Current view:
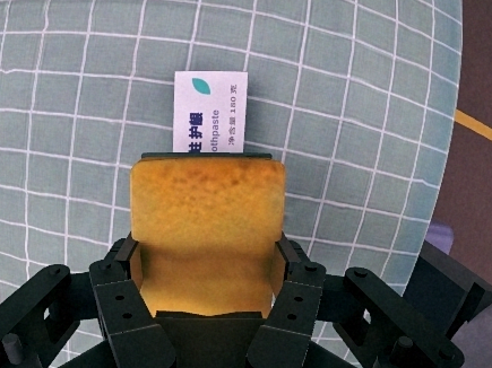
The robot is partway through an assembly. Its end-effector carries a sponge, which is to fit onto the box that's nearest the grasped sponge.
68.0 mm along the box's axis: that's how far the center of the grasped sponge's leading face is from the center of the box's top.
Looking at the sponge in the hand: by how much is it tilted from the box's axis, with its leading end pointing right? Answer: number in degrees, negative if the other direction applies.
0
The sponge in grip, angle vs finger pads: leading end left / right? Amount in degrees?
0 deg
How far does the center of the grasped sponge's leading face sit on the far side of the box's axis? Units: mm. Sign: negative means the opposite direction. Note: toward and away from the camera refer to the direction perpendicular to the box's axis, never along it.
-10.5
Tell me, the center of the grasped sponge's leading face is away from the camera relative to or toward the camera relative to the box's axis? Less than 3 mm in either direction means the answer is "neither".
toward
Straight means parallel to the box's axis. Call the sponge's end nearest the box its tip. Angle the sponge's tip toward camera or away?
away
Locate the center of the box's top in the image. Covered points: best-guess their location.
(205, 221)
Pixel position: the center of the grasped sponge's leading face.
(206, 241)
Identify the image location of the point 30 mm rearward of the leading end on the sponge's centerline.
(206, 268)
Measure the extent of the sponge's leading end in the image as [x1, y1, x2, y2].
[141, 152, 271, 312]
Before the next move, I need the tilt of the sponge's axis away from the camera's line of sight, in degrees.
25 deg
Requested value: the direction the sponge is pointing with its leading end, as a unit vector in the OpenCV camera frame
[0.02, -0.30, 0.95]
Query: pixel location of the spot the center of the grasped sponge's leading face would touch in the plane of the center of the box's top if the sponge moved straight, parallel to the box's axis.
(206, 207)
